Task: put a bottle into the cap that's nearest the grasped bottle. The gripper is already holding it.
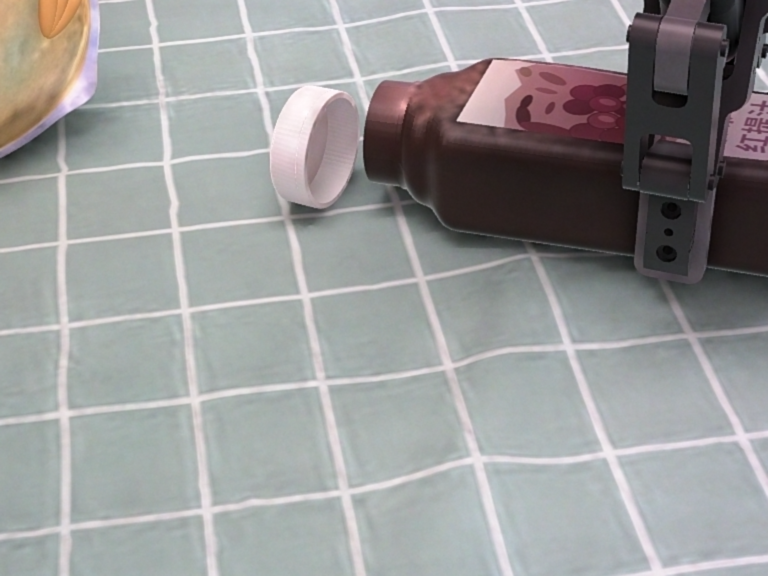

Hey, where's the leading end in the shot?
(380, 131)
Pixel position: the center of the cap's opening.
(332, 150)
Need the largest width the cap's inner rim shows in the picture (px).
107 px
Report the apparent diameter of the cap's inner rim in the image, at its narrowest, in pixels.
46 px
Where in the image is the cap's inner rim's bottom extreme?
(321, 203)
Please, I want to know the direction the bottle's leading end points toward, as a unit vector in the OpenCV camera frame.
[-0.94, -0.15, 0.30]
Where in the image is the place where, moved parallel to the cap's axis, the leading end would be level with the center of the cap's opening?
(351, 124)
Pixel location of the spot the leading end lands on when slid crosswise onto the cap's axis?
(361, 157)
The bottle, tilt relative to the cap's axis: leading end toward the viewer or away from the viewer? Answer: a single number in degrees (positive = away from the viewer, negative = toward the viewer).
-6
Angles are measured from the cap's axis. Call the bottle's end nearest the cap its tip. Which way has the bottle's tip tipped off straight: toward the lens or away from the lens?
Toward the lens, by 6°.
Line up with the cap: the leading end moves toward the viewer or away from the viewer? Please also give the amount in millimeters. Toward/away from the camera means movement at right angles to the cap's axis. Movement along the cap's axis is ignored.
Toward, 10 mm
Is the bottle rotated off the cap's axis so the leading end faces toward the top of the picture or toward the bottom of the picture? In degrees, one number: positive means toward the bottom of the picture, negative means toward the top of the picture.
5
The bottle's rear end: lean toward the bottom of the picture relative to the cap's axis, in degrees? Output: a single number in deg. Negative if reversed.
-5
